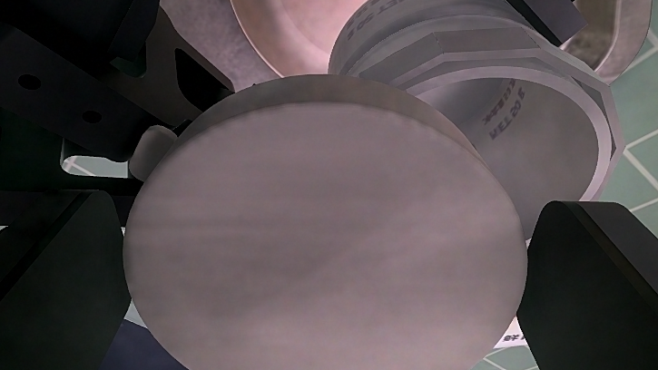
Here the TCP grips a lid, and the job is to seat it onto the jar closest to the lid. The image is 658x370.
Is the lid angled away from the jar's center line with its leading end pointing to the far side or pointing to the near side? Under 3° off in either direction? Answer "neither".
far side

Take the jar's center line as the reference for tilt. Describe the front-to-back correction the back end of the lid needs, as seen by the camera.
Leaning away from the camera

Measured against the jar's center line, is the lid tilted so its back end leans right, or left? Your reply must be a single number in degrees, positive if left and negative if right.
-3

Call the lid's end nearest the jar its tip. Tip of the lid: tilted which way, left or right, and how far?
3° to the left
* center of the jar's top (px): [463, 185]
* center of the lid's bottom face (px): [307, 233]
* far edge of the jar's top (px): [463, 265]
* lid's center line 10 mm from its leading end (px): [305, 278]
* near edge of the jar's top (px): [464, 68]
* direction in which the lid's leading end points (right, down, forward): [0.07, -0.45, 0.89]
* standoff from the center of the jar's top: 13.0 mm
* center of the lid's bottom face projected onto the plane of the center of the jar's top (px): [311, 178]
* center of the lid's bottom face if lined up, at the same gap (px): [484, 243]
